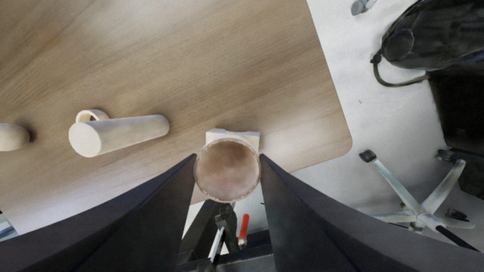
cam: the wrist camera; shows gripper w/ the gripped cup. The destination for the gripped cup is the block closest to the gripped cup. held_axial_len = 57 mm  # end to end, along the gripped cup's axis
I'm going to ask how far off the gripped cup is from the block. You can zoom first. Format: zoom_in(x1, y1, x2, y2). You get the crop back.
zoom_in(170, 100, 280, 210)
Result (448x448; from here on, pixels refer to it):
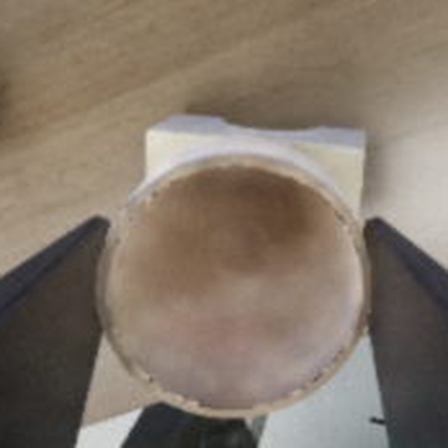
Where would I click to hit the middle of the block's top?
(250, 190)
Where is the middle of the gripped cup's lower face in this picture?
(244, 211)
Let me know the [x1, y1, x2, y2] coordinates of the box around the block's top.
[144, 128, 365, 251]
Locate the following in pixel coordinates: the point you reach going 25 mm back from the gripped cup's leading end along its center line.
(242, 237)
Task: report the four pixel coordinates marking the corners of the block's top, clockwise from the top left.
(144, 128), (365, 148), (356, 251), (144, 228)
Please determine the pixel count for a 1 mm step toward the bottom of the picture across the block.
3.5
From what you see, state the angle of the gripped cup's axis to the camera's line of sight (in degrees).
13
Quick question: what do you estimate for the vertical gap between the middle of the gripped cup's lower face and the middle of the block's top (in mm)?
9.9
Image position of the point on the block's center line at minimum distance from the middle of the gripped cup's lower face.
(242, 200)
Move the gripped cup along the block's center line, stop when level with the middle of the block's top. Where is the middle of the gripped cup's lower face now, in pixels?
(252, 200)
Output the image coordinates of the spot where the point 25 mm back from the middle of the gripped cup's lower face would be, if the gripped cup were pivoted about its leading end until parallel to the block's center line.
(220, 246)
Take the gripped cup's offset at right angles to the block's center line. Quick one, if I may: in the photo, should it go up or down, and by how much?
Up, 2.9 mm
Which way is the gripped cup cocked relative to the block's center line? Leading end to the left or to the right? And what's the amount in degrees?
11° left
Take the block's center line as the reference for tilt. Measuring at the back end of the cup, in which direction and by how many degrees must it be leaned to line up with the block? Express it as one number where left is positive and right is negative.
+11°
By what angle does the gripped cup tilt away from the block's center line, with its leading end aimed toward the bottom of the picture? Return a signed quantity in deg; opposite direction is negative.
+5
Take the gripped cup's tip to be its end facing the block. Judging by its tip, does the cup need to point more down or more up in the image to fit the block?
up
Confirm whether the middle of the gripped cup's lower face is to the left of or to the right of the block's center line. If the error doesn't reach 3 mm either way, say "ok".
ok
